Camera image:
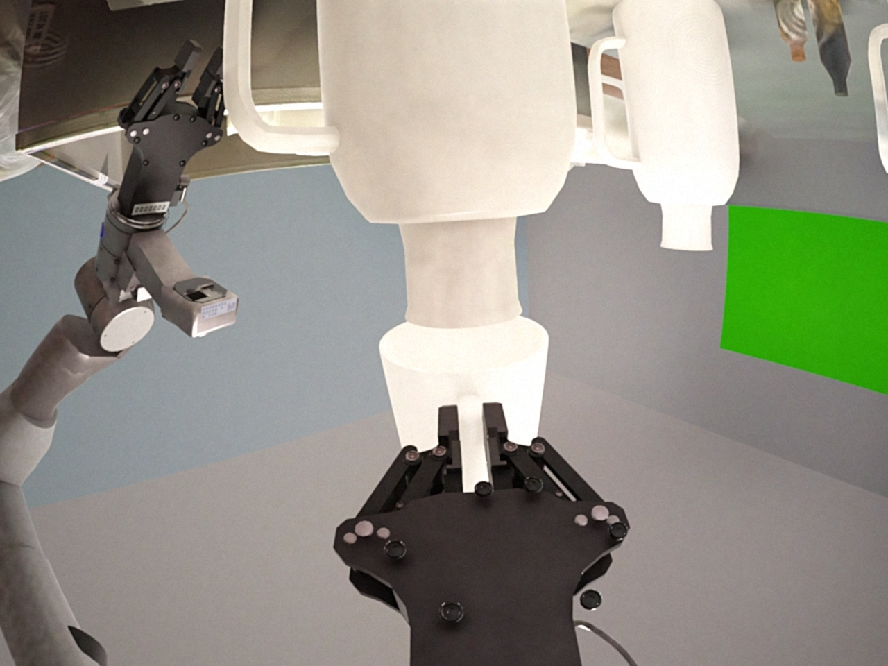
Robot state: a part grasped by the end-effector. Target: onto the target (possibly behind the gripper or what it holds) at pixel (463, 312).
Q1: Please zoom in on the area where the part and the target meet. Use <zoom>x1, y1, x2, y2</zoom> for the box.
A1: <zoom>370, 290, 630, 550</zoom>
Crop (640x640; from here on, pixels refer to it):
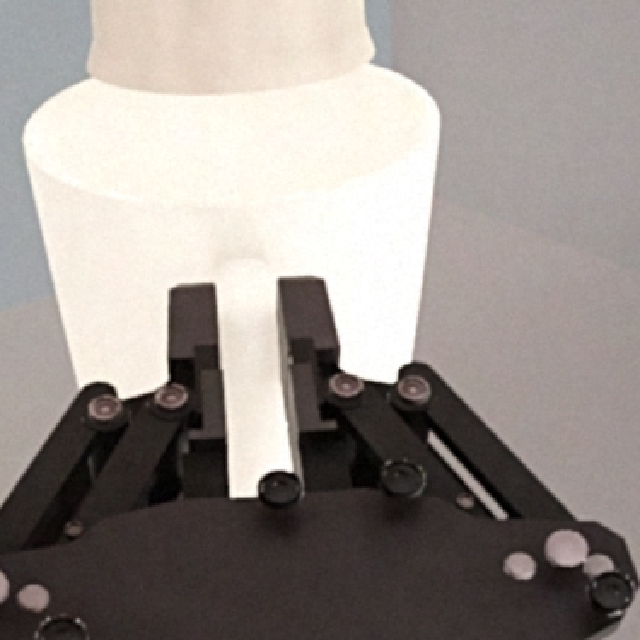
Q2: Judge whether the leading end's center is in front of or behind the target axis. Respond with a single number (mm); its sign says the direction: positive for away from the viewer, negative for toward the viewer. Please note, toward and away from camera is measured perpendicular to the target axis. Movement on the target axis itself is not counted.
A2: 0.5
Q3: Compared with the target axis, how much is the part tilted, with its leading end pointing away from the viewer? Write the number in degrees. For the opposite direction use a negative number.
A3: -3.8
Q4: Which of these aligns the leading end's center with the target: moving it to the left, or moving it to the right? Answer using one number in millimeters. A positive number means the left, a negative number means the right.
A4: -0.7
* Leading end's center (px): (230, 114)
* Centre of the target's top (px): (230, 54)
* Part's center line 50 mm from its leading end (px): (240, 309)
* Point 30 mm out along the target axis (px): (237, 184)
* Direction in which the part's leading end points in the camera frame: [-0.07, -0.93, -0.35]
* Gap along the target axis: 13.7 mm
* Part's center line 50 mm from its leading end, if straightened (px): (242, 315)
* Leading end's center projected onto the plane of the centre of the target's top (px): (226, 54)
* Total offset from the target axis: 0.9 mm
